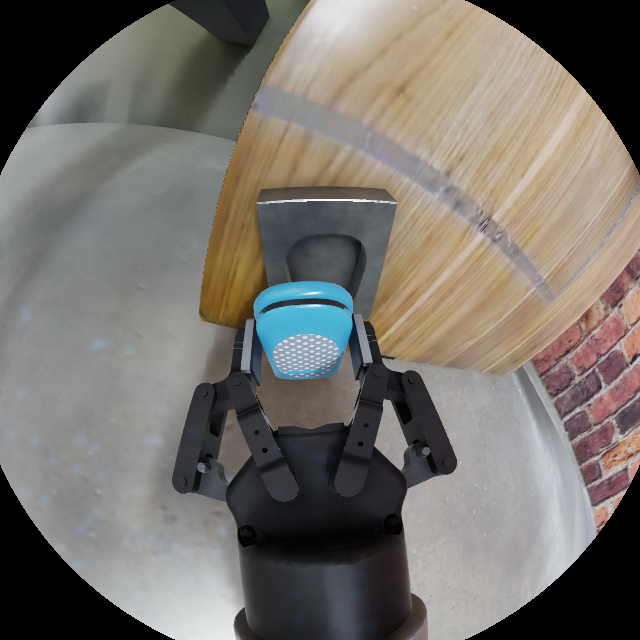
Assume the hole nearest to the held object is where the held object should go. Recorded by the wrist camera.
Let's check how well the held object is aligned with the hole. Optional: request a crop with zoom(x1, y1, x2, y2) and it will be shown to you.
zoom(180, 140, 440, 400)
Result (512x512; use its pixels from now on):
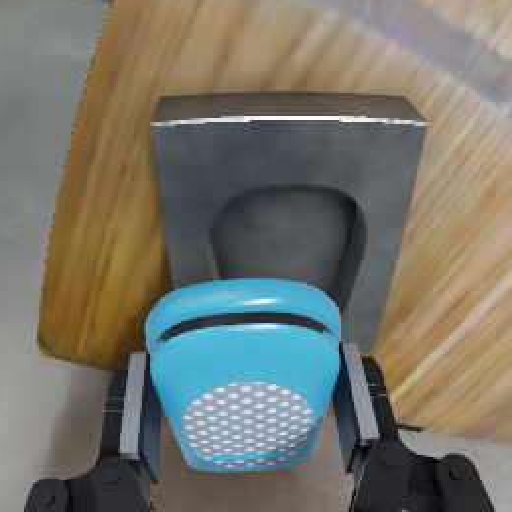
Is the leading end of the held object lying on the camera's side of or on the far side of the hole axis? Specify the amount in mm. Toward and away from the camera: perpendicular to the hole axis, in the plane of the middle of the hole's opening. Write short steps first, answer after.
Leading end at (243, 348), hole at (286, 270)
Gap along the axis ≈ 39.0 mm
Pushed straight in, it lands at (238, 271)
Its miss has a component of 4.3 px towards the camera
Scale that way ≈ 2.0 px/mm
Offset = 4.3 / 2.0 = 2.2 mm
Answer: 2.2 mm to the camera's side
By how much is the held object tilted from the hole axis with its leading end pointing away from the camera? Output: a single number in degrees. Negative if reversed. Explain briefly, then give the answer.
If it were straight, the held object would be seen about 49° from end-on
It's seen about 59° from end-on
Its tail end leans 59 - 49 = 10° away from the camera, so its leading end points towards the camera
Answer: -10
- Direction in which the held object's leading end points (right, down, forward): [-0.08, -0.86, 0.50]
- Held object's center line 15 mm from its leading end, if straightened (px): (245, 385)
